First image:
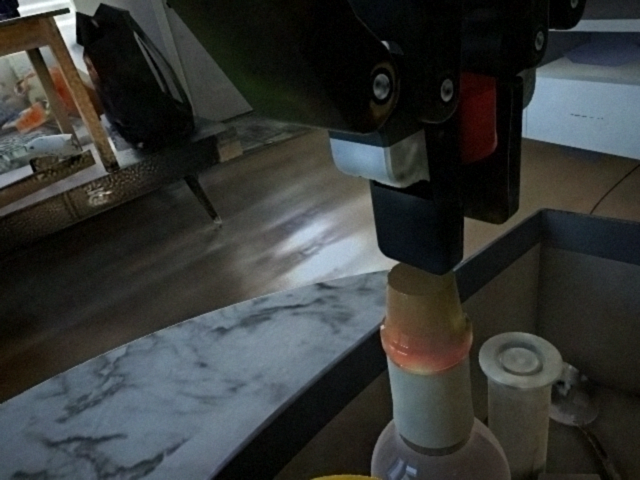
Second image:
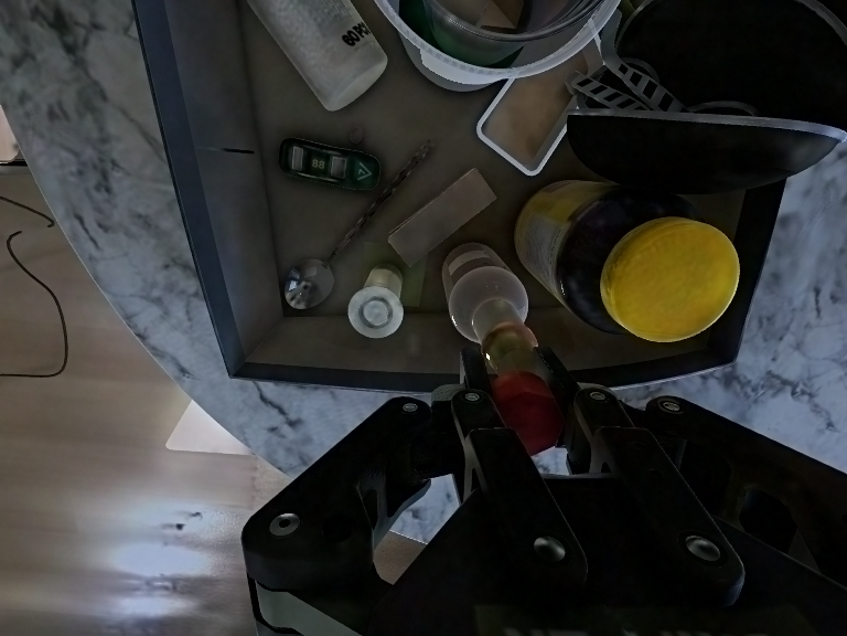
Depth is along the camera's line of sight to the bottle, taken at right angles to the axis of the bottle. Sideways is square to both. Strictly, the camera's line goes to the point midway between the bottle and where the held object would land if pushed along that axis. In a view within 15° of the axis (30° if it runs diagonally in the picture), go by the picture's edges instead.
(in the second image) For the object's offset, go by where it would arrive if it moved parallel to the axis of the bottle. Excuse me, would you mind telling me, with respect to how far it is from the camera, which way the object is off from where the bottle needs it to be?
Too near the camera

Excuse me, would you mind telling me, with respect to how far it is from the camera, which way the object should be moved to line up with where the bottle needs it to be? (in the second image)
Farther from the camera

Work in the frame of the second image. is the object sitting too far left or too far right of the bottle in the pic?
too far left

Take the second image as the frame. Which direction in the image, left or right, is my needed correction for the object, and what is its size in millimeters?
Right, 5.8 mm

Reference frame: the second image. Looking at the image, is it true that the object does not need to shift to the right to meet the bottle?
No
